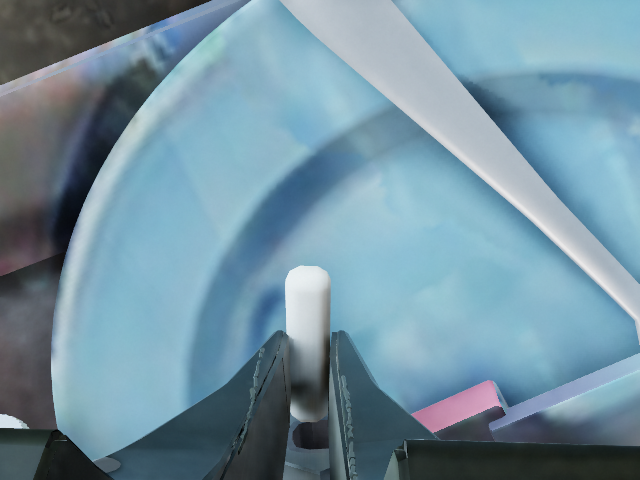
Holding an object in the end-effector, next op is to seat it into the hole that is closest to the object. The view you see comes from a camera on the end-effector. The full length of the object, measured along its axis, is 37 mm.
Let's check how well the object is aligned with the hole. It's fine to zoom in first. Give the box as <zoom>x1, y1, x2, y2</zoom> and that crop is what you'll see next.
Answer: <zoom>240, 190, 510, 460</zoom>
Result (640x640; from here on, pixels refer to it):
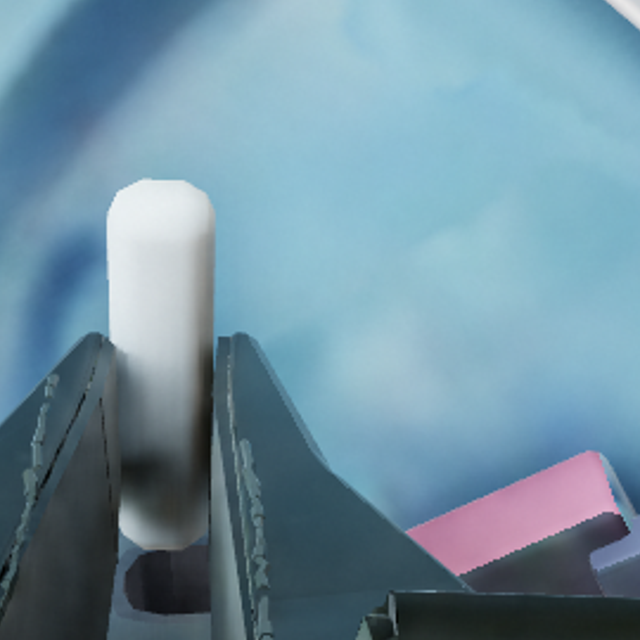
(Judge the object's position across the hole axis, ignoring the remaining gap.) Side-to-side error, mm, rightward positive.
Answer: -2 mm
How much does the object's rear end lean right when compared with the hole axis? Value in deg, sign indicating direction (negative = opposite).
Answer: 4
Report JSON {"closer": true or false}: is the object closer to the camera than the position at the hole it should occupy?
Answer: {"closer": false}
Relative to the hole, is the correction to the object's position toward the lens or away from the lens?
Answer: Toward the lens
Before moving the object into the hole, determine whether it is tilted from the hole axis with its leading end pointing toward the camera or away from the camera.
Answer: away
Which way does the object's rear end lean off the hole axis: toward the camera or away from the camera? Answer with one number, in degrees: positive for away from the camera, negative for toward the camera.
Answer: -15
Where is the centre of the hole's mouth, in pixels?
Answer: (193, 578)
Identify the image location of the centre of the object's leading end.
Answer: (164, 533)
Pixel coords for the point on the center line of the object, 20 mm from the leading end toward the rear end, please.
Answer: (162, 360)
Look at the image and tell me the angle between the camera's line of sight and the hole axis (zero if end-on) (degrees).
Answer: 58°
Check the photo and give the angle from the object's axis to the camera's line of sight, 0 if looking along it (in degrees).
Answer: 45°
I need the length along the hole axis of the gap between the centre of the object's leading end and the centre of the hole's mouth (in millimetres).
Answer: 3 mm
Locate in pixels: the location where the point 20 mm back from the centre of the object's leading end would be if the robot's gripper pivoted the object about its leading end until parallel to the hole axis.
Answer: (143, 329)
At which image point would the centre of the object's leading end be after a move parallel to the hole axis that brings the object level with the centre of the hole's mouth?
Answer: (167, 560)
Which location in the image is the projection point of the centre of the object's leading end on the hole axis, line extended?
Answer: (191, 551)
